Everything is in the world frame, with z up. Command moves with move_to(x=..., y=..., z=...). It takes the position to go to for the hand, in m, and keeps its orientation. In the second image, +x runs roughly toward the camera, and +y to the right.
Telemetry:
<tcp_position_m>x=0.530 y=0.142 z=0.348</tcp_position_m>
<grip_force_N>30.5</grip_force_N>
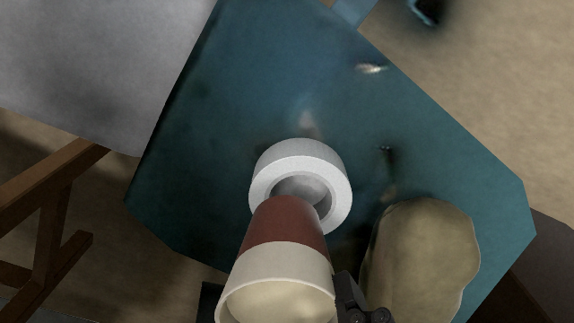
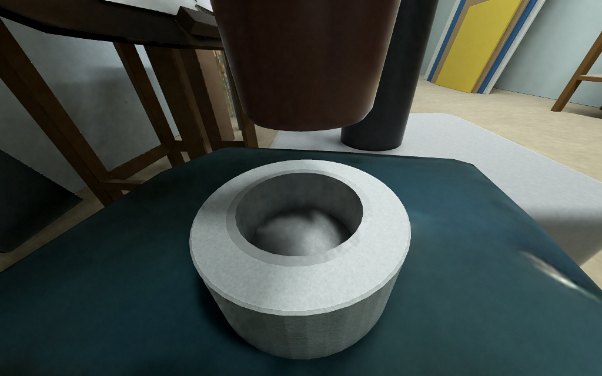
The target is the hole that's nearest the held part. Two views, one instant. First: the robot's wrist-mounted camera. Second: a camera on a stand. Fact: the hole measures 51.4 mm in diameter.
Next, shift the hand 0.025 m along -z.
move_to(x=0.530, y=0.142, z=0.323)
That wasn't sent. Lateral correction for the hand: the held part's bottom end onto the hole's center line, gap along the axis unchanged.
move_to(x=0.543, y=0.136, z=0.348)
